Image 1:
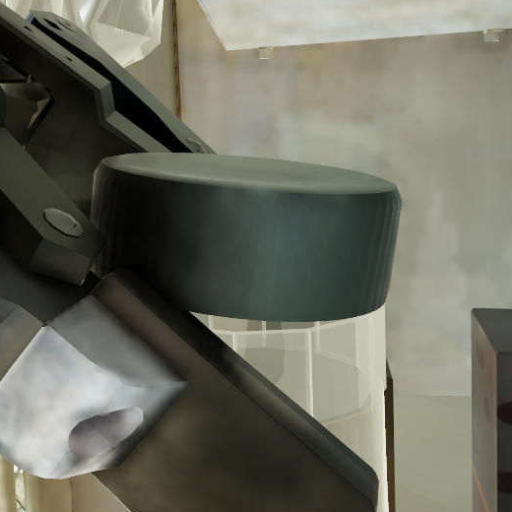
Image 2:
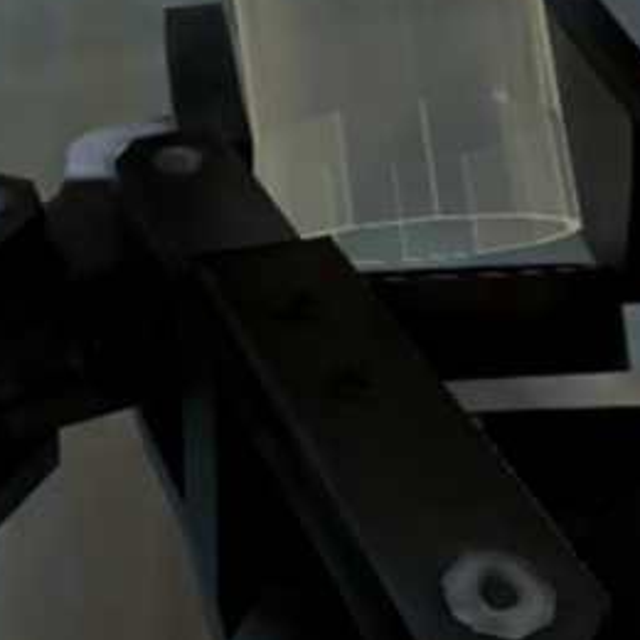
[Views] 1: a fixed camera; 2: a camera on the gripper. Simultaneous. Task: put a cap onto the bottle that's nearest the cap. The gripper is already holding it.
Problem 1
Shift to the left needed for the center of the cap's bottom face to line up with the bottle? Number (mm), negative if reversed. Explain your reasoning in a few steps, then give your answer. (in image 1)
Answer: Leading end at [232, 275], bottle at [250, 298]
Gap along the axis ≈ 3.4 mm
Pushed straight on, it lands at [232, 299]
Its miss has a component of 17.2 px to the left
Scale that way ≈ 7.17 px/mm
Offset = 17.2 / 7.17 = 2.4 mm
Final answer: -2.4
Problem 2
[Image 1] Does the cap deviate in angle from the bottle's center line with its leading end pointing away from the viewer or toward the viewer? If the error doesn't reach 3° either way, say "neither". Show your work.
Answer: If it were straight, the cap would be seen about 78° from end-on
It's seen about 76° from end-on
Its back end leans 78 - 76 = 2° toward the viewer, so its leading end points away from the viewer
Final answer: neither
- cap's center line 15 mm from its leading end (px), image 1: [242, 170]
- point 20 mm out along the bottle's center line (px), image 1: [245, 157]
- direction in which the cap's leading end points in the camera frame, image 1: [-0.07, 0.98, 0.17]
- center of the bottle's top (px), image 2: [420, 242]
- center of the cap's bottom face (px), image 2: [419, 271]
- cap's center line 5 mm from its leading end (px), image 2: [424, 318]
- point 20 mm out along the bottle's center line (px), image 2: [445, 432]
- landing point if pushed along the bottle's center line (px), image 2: [415, 239]
